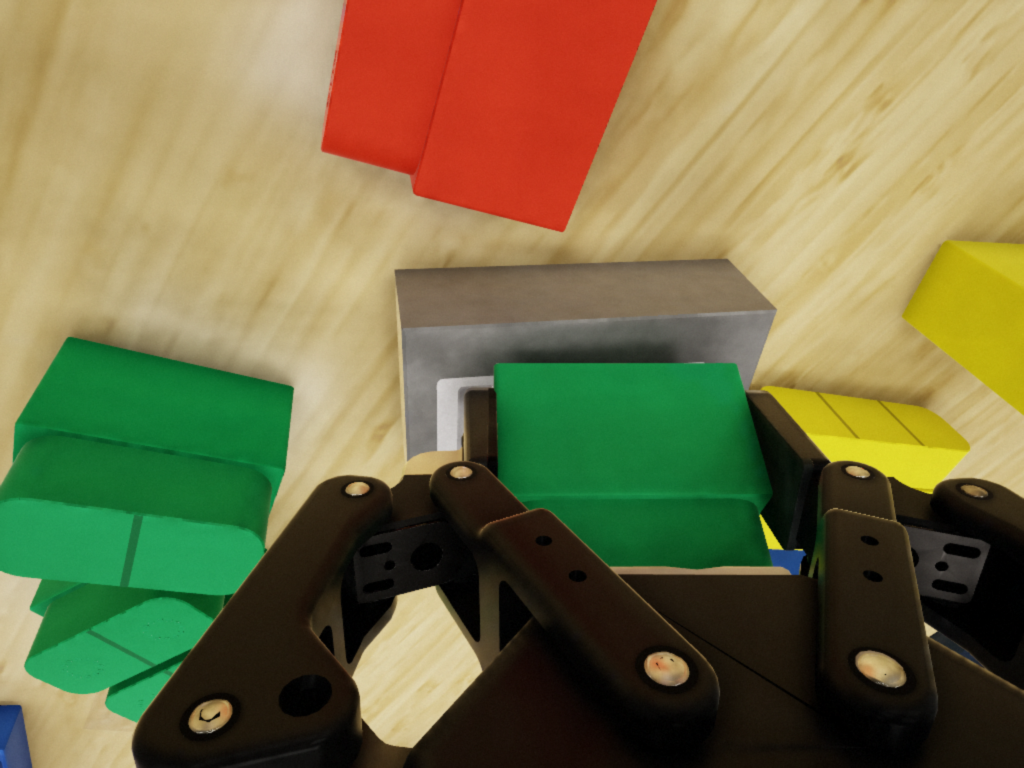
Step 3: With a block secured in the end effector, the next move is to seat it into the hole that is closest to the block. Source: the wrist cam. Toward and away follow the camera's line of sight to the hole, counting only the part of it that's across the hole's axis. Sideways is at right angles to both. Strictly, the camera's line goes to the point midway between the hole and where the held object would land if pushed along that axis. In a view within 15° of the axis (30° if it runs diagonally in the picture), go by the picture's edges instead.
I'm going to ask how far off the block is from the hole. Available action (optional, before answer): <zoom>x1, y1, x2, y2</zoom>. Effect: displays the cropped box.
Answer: <zoom>310, 140, 930, 760</zoom>
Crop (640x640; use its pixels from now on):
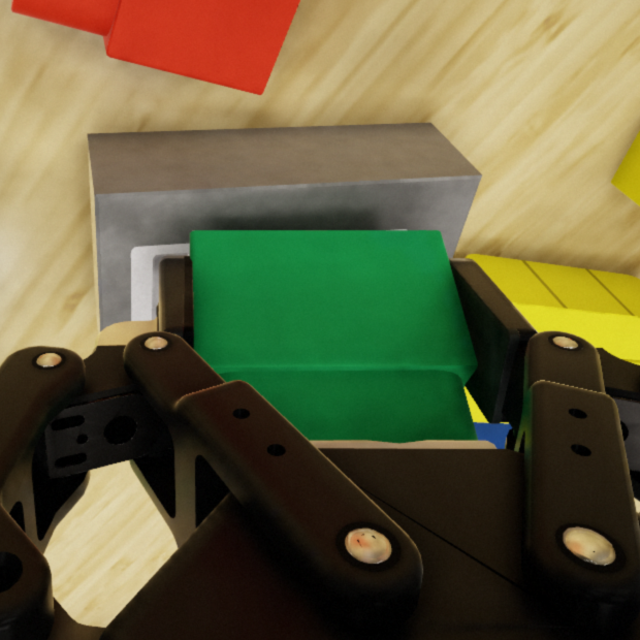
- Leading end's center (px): (307, 266)
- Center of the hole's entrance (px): (267, 296)
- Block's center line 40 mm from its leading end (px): (327, 407)
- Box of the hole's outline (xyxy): [151, 238, 388, 350]
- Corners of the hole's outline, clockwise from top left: (152, 254), (388, 238), (362, 330), (151, 350)
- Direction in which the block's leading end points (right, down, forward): [-0.02, -0.80, 0.60]
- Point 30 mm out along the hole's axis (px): (297, 371)
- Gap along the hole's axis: 11 mm
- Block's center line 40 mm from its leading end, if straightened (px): (363, 379)
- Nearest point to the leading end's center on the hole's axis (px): (277, 321)
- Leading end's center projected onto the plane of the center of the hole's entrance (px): (295, 242)
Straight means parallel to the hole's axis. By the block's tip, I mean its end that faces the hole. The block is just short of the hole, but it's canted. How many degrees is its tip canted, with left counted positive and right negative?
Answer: -14°
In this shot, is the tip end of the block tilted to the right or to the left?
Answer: It's tilted to the right.
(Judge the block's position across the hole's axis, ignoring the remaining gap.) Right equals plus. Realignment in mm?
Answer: -14 mm
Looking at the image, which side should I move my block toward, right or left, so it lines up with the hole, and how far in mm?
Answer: Left, 14 mm
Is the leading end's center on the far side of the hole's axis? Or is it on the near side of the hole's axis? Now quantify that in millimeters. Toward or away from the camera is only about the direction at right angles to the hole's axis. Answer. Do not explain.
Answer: Near side, 15 mm
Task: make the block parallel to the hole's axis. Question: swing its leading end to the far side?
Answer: Yes
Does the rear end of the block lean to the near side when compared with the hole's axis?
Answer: No
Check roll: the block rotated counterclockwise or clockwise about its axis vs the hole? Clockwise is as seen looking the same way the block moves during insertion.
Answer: Counterclockwise
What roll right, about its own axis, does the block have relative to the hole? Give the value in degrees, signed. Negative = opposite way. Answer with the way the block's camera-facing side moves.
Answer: -4
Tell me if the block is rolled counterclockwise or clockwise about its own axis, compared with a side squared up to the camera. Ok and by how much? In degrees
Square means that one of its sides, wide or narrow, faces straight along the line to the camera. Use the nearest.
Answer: Clockwise, 13°
